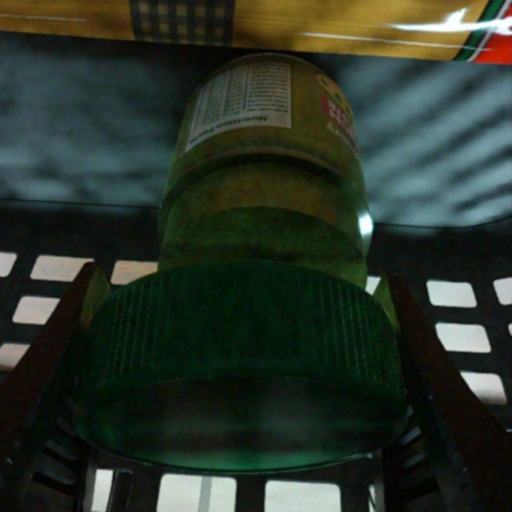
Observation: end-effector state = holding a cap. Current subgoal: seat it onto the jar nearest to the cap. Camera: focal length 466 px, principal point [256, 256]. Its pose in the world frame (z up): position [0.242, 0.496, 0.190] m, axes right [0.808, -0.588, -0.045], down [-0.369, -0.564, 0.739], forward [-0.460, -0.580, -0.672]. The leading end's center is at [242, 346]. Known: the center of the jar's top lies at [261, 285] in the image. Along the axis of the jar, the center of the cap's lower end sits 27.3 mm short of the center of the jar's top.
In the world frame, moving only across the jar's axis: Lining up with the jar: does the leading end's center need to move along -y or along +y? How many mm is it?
11.4 mm -y
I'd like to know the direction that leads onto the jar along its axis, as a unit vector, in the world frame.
[0.00, 0.00, -1.00]
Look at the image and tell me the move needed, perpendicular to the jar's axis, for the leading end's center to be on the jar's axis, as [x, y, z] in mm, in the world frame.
[-3.9, -11.4, 0.0]
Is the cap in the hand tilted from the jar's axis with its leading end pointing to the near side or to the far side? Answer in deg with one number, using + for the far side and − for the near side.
-5
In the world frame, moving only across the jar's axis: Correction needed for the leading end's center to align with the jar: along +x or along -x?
-x
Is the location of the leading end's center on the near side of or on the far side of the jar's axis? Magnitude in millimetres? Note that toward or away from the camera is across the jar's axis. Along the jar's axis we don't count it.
11.4 mm to the near side
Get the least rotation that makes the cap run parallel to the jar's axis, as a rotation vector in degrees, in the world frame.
[-6, 0, 0]
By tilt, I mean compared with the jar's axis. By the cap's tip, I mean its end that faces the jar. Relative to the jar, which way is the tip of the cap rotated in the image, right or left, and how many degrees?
Left, 3 degrees
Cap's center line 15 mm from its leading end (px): [241, 411]
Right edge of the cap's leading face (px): [388, 347]
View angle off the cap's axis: 64°
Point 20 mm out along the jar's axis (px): [258, 346]
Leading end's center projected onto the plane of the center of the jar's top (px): [249, 257]
